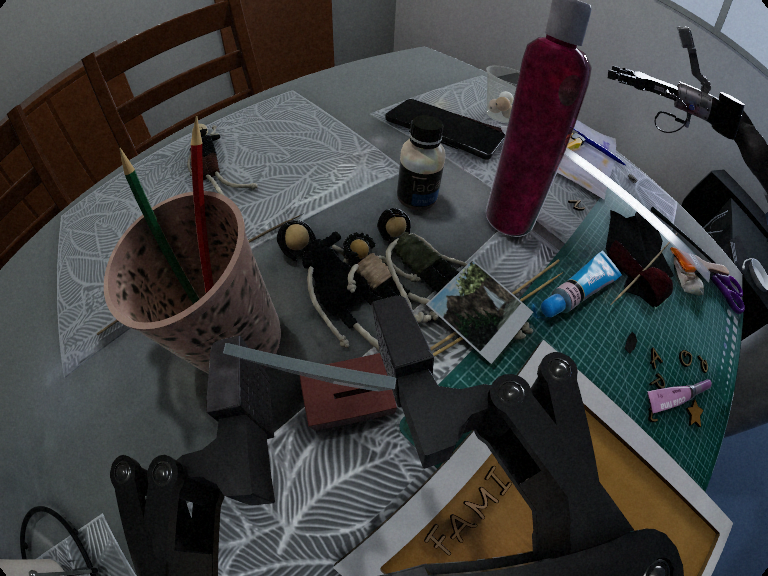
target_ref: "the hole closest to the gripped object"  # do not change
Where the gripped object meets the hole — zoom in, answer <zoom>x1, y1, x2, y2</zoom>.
<zoom>250, 270, 410, 430</zoom>
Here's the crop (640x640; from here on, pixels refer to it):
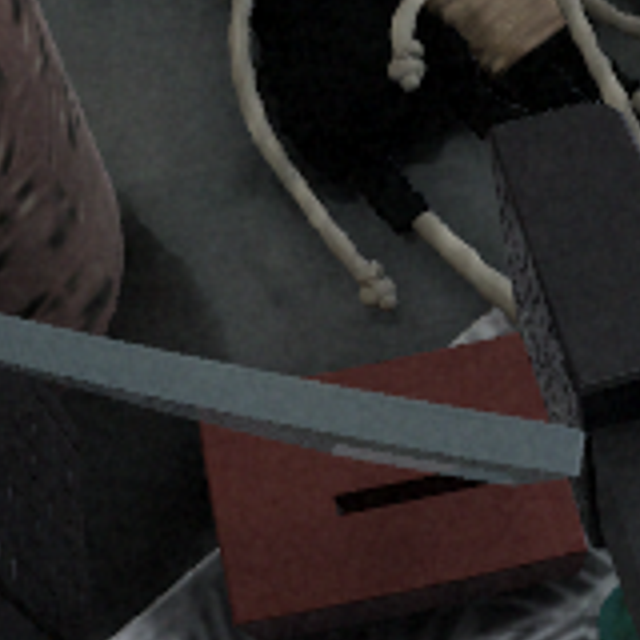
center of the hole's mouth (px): [427, 486]
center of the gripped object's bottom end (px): [424, 465]
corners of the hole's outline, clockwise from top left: [333, 495], [516, 456], [521, 476], [337, 516]
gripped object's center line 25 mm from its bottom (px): [415, 462]
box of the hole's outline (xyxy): [333, 456, 521, 516]
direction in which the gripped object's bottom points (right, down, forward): [-0.03, 0.31, 0.95]
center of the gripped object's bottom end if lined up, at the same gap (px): [426, 479]
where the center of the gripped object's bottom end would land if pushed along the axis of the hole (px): [425, 473]
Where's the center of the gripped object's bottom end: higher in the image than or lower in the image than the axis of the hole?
higher
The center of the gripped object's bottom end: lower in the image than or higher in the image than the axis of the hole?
higher
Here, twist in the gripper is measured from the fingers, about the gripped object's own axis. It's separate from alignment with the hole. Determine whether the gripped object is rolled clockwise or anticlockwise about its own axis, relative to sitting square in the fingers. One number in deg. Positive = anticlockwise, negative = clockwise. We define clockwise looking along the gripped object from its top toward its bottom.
-25
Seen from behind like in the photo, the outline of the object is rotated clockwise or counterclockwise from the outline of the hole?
clockwise
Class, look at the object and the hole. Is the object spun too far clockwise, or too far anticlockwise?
clockwise
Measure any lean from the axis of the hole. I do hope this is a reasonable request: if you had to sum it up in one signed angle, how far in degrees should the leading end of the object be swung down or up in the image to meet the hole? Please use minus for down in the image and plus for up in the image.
-13°
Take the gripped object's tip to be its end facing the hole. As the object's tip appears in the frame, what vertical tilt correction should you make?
Tip tilted down
